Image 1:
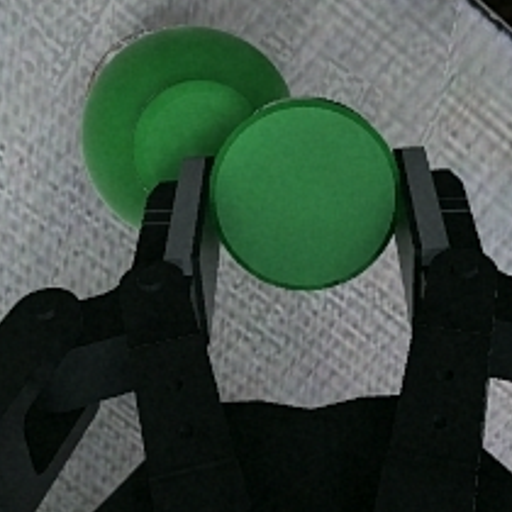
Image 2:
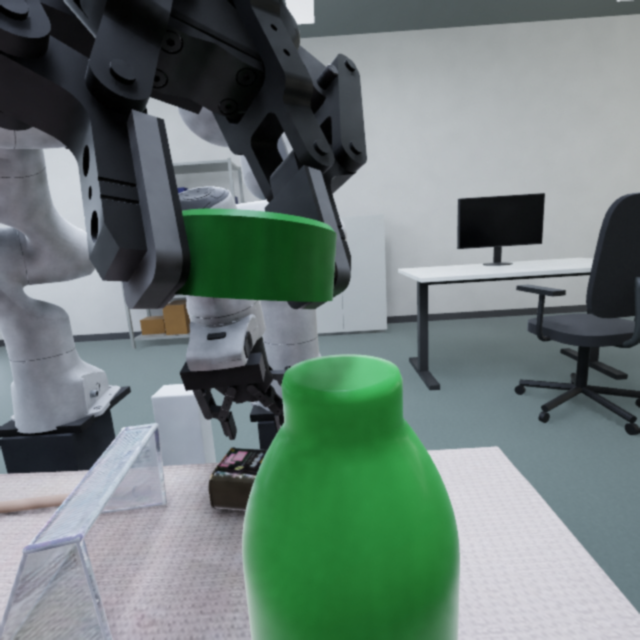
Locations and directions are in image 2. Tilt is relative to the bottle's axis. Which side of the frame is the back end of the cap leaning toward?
Right
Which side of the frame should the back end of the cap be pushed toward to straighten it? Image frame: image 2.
Left
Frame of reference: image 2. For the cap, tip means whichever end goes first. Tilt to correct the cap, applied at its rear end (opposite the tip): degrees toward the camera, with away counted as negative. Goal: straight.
6.1°
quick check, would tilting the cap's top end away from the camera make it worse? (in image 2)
yes
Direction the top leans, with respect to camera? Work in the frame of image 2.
Away from the camera.
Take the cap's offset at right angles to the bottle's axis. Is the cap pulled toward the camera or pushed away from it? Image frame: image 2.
pulled
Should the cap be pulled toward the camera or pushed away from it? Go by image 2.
pushed
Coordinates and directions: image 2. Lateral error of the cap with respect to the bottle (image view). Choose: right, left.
Left
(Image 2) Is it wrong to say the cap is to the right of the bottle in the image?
Yes
